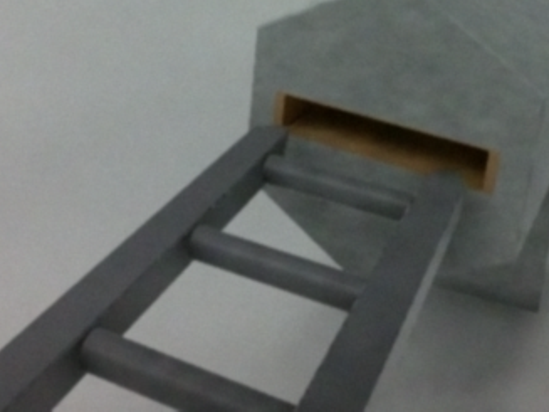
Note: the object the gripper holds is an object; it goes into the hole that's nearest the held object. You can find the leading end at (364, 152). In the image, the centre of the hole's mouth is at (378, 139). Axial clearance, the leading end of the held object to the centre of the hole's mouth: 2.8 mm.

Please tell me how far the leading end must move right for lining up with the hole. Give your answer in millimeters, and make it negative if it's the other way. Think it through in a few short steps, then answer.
Leading end at (364, 152), hole at (378, 139)
Gap along the axis ≈ 2.8 mm
Pushed straight in, it lands at (370, 147)
Its miss has a component of 7.8 px left
Scale that way ≈ 5.7 px/mm
Offset = 7.8 / 5.7 = 1.4 mm
Answer: 1.4
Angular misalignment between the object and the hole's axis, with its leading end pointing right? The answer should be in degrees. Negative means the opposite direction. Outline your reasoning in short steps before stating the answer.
Leading end at (364, 152)
50 mm back along its center line: (237, 320)
If it were straight, that would be at (209, 304)
The difference has a component of 27.8 px right
At about 7.86 px/mm, that's 27.8 / 7.86 = 3.5 mm
Its back end leans asin(3.5 / 50) = 4° that way, so its leading end points left
Answer: -4
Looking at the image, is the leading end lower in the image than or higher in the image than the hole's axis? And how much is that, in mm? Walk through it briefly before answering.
Leading end at (364, 152), hole at (378, 139)
Gap along the axis ≈ 2.8 mm
Pushed straight in, it lands at (370, 147)
Its miss has a component of 8.6 px toward the bottom of the picture
Scale that way ≈ 5.53 px/mm
Offset = 8.6 / 5.53 = 1.6 mm
Answer: Lower, 1.6 mm
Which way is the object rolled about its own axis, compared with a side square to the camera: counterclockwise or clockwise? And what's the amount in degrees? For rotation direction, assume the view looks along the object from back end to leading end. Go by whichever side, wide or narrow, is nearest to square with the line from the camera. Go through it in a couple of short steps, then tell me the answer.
Across its leading end, its midline runs from (276, 129) to (461, 178)
Square to the camera, that would run from (288, 93) to (444, 215)
So it's rolled about 26° counterclockwise
Answer: Counterclockwise, 26°
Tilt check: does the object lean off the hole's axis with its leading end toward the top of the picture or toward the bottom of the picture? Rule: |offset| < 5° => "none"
none
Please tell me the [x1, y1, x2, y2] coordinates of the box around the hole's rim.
[281, 94, 489, 190]
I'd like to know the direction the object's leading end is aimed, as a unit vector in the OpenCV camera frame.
[0.41, -0.23, 0.88]
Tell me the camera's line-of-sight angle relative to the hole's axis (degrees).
29°
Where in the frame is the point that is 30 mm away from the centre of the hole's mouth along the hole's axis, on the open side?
(303, 213)
